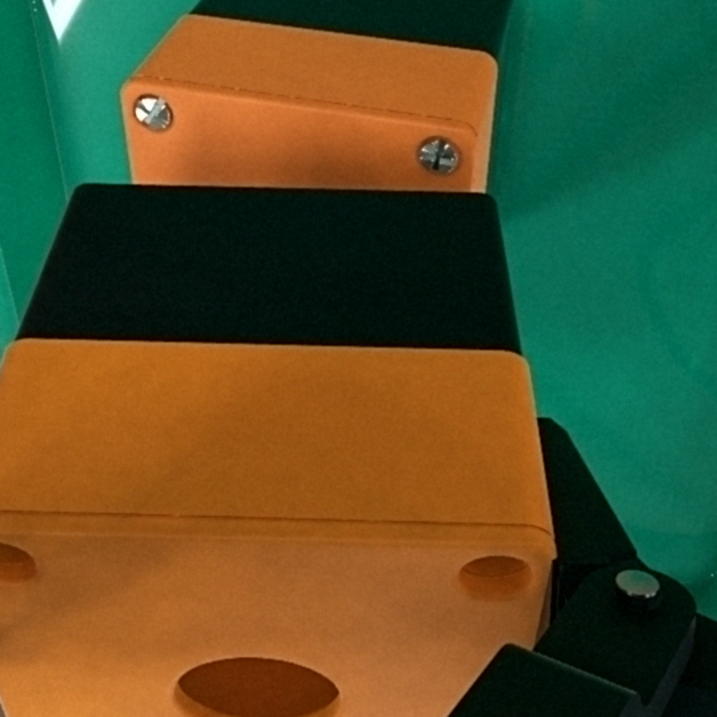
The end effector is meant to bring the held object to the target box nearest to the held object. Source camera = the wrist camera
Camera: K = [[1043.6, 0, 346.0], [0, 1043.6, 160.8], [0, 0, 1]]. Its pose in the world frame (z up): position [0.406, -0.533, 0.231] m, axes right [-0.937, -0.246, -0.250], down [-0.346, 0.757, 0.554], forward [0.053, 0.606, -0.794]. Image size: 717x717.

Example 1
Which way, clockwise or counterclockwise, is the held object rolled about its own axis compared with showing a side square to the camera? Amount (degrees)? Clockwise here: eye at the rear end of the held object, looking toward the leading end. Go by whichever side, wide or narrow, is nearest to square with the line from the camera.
Counterclockwise, 5°

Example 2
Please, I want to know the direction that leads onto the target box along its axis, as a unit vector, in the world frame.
[0.00, 0.00, -1.00]

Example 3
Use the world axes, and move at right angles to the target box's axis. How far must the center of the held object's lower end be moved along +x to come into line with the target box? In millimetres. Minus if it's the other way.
+6

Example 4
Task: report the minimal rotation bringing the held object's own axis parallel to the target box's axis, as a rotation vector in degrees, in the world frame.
[0, 13, 0]

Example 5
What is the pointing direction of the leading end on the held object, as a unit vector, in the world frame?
[0.23, 0.01, -0.97]

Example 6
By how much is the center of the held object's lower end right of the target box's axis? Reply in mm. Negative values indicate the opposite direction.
+5

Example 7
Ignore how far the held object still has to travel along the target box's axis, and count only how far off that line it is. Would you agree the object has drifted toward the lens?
Yes

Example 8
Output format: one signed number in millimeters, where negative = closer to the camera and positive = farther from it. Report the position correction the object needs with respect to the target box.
6

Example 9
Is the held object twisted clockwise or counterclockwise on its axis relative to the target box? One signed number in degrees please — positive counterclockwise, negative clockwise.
-1

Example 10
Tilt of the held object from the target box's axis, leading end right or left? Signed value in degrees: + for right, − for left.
-13

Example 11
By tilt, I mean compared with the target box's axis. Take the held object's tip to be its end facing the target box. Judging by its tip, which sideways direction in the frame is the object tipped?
Left

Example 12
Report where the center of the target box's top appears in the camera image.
(295, 260)

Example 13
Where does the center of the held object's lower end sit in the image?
(289, 343)

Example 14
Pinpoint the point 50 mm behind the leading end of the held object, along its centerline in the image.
(266, 597)

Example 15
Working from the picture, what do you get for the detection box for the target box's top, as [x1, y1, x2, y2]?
[115, 78, 478, 419]

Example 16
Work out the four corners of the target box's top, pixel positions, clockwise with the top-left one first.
(115, 78), (478, 129), (452, 419), (155, 361)

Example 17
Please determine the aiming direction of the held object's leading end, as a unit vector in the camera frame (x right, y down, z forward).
[0.02, -0.61, 0.79]

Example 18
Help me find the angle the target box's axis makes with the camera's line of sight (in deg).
44°

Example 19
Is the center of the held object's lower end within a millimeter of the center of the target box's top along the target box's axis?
No

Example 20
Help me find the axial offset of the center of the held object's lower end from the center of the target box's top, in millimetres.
28 mm

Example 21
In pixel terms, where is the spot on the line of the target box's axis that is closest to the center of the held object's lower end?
(253, 352)

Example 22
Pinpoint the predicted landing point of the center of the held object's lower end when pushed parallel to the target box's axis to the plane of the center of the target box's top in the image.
(328, 251)
